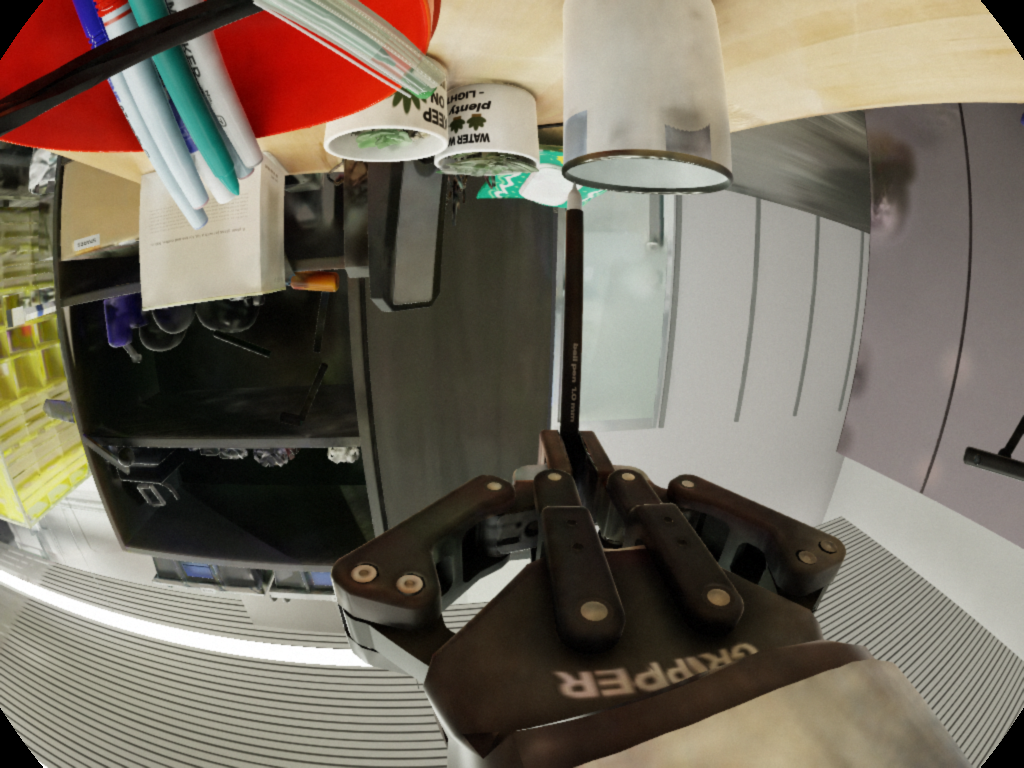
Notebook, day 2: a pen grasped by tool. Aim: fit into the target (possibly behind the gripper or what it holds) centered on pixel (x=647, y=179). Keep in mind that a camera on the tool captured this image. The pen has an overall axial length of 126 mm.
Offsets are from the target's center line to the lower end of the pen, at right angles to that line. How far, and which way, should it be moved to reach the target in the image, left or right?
31 mm right
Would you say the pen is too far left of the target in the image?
Yes
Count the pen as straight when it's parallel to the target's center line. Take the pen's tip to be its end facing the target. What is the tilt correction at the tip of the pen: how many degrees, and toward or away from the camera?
16° toward the camera
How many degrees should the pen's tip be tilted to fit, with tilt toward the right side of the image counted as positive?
2°
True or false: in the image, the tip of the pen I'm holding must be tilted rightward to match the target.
True
